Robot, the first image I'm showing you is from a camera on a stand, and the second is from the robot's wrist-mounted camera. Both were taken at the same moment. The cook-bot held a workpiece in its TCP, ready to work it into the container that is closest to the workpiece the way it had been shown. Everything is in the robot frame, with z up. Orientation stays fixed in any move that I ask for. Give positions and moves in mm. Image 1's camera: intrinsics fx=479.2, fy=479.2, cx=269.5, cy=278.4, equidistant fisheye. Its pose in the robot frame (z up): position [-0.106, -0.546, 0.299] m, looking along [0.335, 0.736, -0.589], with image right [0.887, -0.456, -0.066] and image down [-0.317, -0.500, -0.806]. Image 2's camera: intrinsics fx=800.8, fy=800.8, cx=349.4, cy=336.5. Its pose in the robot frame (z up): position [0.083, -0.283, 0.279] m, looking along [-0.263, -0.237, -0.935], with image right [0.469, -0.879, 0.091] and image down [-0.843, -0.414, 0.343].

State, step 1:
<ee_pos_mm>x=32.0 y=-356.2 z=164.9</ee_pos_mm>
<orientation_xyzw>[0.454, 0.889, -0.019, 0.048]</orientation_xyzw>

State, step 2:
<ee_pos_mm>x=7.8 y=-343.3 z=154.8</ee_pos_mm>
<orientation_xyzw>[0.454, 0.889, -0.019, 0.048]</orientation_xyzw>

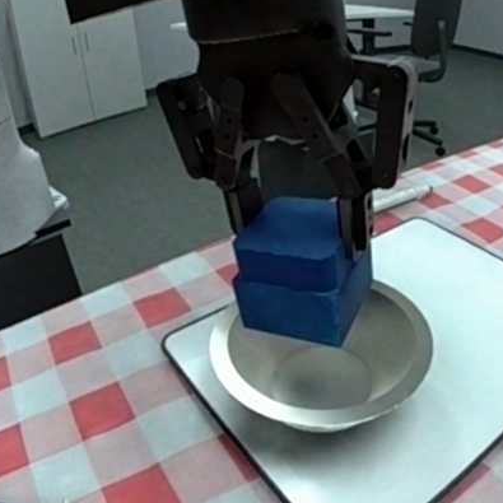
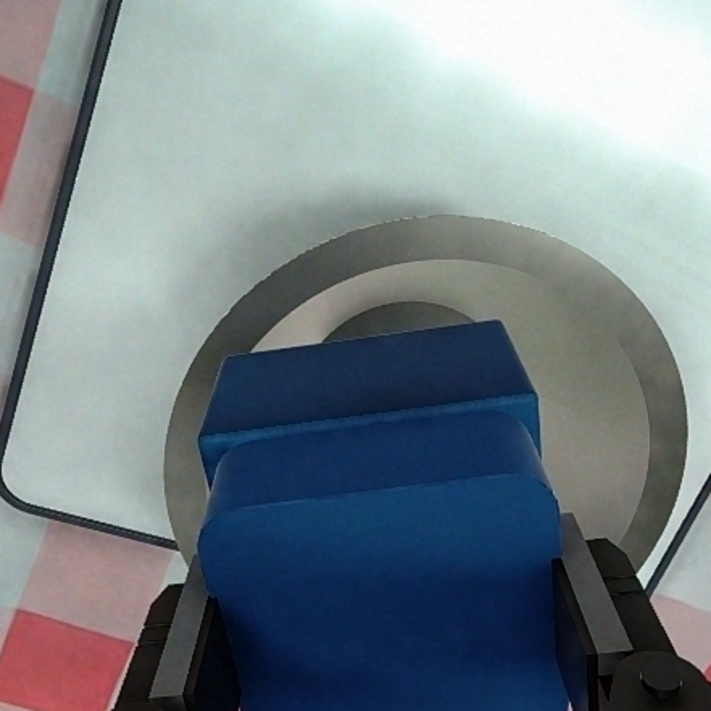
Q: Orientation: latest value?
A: [0.454, 0.889, -0.019, 0.048]
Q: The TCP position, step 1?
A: x=32.0 y=-356.2 z=164.9
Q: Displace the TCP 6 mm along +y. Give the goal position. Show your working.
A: Now at x=7.8 y=-343.3 z=154.8
Move by x=0.0 y=6.0 z=0.0
x: 7.8 + 0.0 = 7.8
y: -343.3 + 6.0 = -337.3
z: 154.8 + 0.0 = 154.8
Answer: x=7.8 y=-337.3 z=154.8
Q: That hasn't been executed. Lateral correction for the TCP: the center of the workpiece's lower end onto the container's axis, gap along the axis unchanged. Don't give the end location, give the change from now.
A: x=-3.4 y=-19.0 z=0.0
